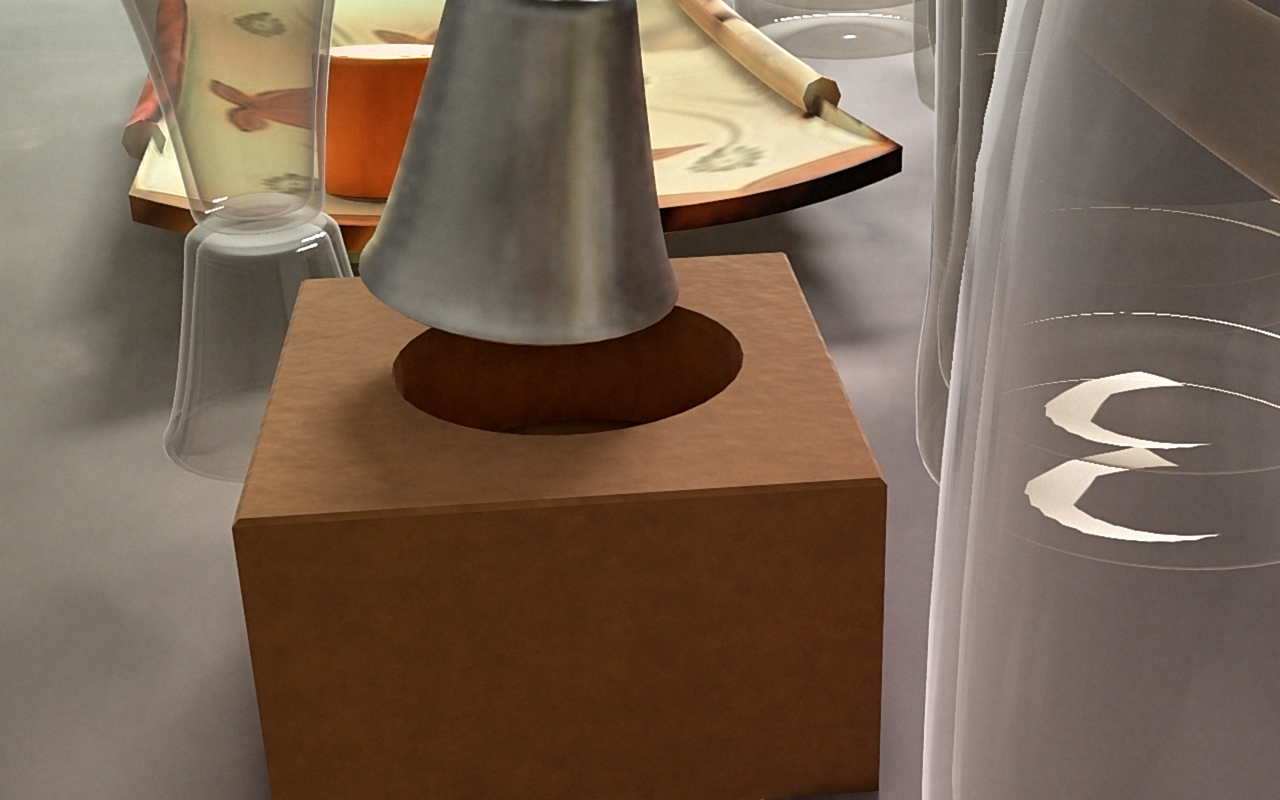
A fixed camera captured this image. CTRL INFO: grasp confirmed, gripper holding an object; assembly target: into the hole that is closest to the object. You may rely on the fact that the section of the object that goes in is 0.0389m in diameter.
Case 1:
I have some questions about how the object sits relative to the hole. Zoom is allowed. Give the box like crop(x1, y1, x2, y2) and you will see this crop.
crop(100, 0, 880, 780)
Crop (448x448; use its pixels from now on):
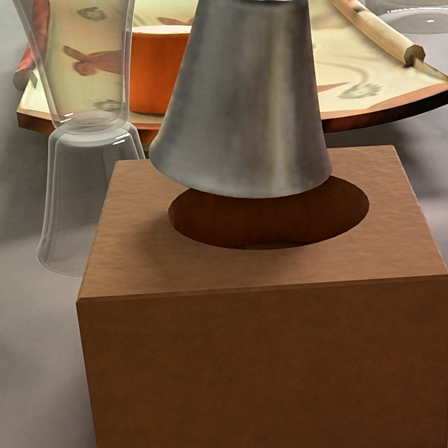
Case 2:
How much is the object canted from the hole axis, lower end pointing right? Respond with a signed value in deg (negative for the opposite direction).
-7.9
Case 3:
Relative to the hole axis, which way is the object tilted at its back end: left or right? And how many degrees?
7.9° right
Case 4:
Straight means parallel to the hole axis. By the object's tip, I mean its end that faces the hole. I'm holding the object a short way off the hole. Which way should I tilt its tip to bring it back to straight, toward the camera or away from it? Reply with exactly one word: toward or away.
toward
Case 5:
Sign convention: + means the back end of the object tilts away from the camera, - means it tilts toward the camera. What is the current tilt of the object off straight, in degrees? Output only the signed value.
-3.2
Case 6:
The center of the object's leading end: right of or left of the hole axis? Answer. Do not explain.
Left
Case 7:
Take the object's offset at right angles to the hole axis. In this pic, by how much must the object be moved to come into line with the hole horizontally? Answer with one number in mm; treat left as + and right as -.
-5.3 mm
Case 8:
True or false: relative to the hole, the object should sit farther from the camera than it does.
False
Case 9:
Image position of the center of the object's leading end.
x=241, y=160
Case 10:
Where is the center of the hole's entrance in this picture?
x=268, y=206
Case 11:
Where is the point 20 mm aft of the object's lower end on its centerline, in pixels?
x=248, y=70
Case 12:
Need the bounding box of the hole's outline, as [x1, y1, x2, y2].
[167, 169, 369, 249]
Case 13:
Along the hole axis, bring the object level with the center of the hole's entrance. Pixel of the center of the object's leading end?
x=244, y=204
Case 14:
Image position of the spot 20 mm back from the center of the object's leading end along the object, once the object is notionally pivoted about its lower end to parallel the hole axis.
x=235, y=68
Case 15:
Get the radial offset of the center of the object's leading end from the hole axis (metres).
0.0056
